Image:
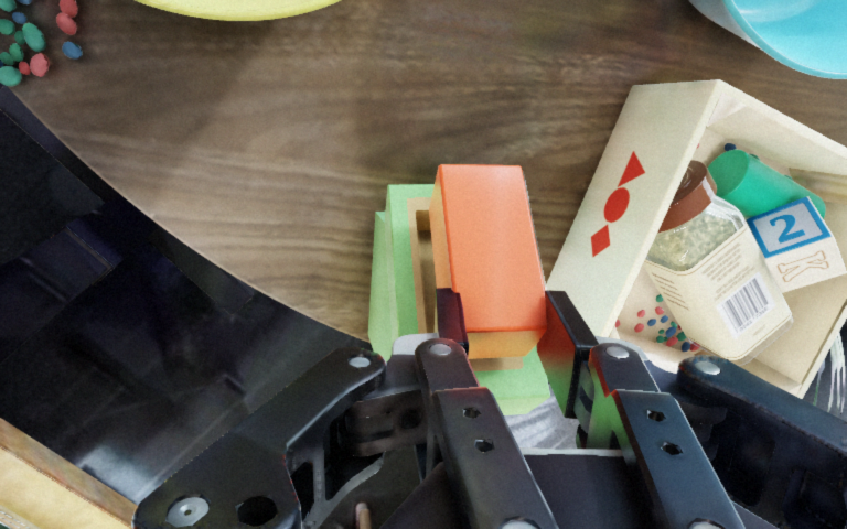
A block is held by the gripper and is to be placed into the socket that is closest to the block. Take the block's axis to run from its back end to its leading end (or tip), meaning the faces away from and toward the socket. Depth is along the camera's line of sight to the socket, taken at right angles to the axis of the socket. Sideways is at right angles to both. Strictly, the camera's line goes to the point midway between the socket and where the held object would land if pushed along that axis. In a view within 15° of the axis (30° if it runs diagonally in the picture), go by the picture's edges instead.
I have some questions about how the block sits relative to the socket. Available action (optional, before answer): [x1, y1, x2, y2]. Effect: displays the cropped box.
[290, 180, 590, 480]
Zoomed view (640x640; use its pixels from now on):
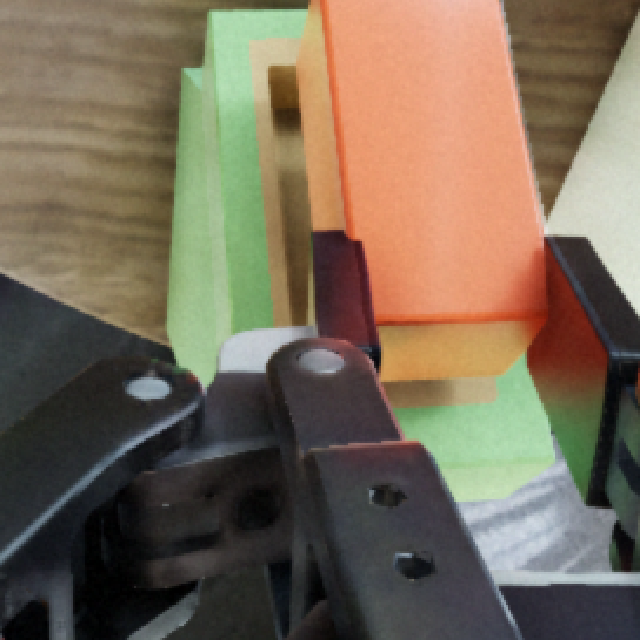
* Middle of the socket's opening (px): [366, 209]
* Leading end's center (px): [394, 211]
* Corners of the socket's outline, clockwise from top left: [266, 65], [426, 62], [476, 369], [296, 378]
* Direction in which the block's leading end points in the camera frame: [-0.14, 0.44, 0.89]
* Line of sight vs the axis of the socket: 27°
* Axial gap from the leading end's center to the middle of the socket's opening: 7 mm
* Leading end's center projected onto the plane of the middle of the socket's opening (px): [386, 228]
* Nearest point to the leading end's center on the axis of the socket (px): [373, 192]
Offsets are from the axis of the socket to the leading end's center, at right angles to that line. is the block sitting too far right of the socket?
yes
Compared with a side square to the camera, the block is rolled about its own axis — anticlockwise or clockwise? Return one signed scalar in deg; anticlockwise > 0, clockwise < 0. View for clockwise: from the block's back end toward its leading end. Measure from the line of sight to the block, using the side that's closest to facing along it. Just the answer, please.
32
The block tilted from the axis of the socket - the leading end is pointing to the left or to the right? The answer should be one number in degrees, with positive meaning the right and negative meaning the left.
-1
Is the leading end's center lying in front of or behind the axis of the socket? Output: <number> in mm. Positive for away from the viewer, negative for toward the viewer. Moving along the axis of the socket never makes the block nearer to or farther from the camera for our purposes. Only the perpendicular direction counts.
-2
